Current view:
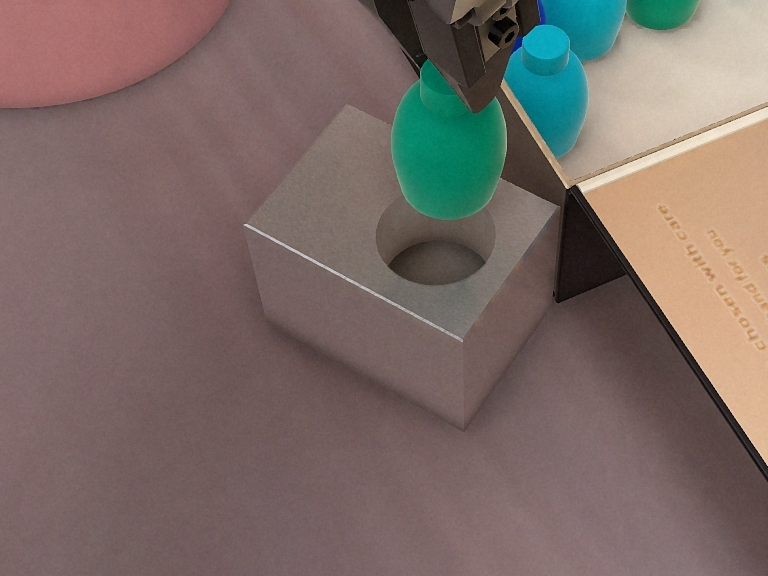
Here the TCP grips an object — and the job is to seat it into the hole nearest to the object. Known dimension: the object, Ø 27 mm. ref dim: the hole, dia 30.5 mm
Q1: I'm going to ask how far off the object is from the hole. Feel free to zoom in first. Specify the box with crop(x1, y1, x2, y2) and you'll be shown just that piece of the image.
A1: crop(270, 70, 630, 430)
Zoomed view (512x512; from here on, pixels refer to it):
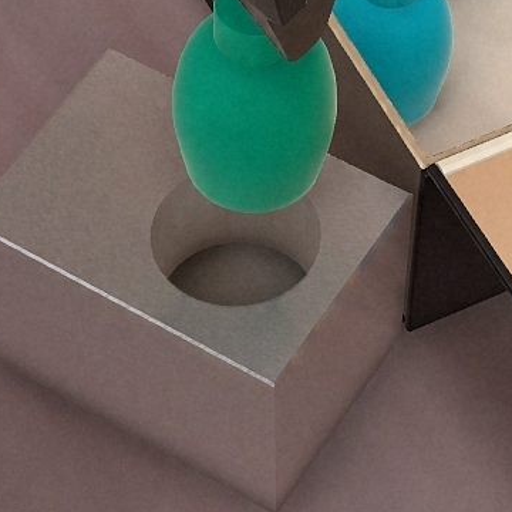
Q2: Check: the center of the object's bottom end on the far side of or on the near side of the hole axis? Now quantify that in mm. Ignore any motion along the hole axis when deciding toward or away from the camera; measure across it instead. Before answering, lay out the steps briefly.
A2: Leading end at (253, 161), hole at (235, 234)
Gap along the axis ≈ 18.7 mm
Pushed straight in, it lands at (255, 224)
Its miss has a component of 9.6 px to the far side
Scale that way ≈ 4.59 px/mm
Offset = 9.6 / 4.59 = 2.1 mm
=> Far side, 2.1 mm
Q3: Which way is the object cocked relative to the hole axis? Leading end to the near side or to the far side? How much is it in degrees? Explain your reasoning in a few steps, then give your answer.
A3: Leading end at (253, 161)
30 mm back along its center line: (255, 48)
If it were straight, that would be at (250, 47)
The difference has a component of 1.0 px to the near side
At about 4.87 px/mm, that's 1.0 / 4.87 = 0.2 mm
Its back end leans asin(0.2 / 30) = 0° that way
=> 0°
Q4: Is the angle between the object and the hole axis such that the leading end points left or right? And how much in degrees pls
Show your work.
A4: Leading end at (253, 161)
30 mm back along its center line: (255, 48)
If it were straight, that would be at (250, 47)
The difference has a component of 4.7 px right
At about 6.32 px/mm, that's 4.7 / 6.32 = 0.7 mm
Its back end leans asin(0.7 / 30) = 1° that way, so its leading end points left
=> Left, 1°
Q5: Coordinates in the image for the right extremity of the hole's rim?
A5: (321, 231)
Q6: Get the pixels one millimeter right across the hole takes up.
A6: 5.6
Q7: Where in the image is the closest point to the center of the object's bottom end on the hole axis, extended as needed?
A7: (232, 172)
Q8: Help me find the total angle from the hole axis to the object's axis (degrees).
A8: 1°
